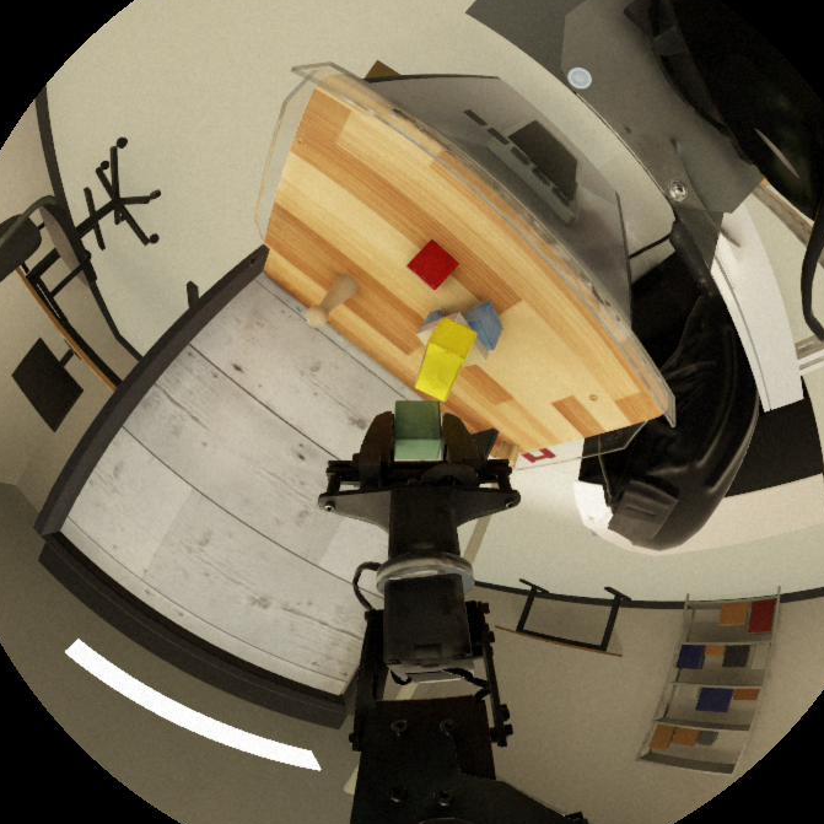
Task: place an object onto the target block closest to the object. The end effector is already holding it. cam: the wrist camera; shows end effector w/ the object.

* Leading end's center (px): (416, 412)
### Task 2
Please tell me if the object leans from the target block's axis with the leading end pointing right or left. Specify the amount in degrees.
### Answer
Left, 23.8°
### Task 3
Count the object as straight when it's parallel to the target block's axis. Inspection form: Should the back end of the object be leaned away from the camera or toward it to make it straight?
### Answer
The back end should be leaned 9.2° away from the camera.
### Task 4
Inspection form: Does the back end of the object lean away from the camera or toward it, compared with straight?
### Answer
The back end leans 9.2° toward the camera.
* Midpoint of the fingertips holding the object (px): (417, 425)
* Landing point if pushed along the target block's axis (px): (435, 377)
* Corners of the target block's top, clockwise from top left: (427, 342), (465, 359), (444, 403), (413, 388)
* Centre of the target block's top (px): (436, 375)
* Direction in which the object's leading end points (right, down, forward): [-0.04, -0.80, 0.60]
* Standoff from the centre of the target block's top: 33.1 mm
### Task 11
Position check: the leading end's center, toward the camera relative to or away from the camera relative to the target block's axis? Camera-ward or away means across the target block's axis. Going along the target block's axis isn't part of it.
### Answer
Away
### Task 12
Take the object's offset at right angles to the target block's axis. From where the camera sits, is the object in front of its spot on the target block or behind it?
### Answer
behind
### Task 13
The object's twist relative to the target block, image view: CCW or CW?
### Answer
CCW
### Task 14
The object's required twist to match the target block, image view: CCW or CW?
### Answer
CW
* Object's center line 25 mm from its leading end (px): (417, 444)
